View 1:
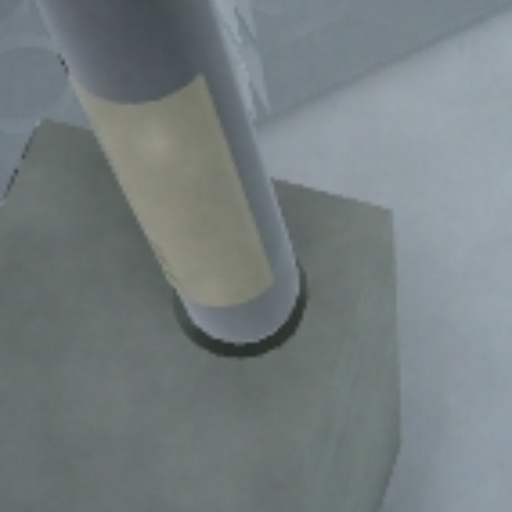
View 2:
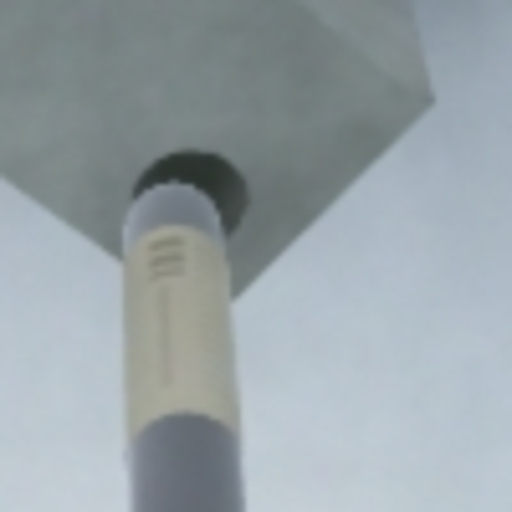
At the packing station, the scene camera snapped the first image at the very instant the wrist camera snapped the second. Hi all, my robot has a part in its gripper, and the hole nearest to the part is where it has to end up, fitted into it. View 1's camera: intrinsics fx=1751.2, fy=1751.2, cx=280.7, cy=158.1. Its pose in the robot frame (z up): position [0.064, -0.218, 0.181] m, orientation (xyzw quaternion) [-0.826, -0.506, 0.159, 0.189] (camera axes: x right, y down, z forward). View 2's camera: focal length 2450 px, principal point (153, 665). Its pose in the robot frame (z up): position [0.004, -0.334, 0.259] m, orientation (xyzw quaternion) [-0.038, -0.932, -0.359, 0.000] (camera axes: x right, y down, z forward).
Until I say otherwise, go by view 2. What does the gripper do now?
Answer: Swing the part's tail end 4 degrees away from the camera, pivoting on its leading end. Shift the part 2 mm right. Then push it straight in.
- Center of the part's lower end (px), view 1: (245, 298)
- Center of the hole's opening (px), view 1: (241, 293)
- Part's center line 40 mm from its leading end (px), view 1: (150, 60)
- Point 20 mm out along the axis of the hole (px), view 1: (216, 184)
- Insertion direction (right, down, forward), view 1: [0.07, 0.47, 0.88]
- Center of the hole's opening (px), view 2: (190, 202)
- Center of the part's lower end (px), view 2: (172, 218)
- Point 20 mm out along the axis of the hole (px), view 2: (198, 315)
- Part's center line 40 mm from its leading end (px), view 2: (184, 438)
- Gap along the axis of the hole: 3 mm
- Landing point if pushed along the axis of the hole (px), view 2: (171, 202)
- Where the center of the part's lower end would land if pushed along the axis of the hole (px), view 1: (248, 312)
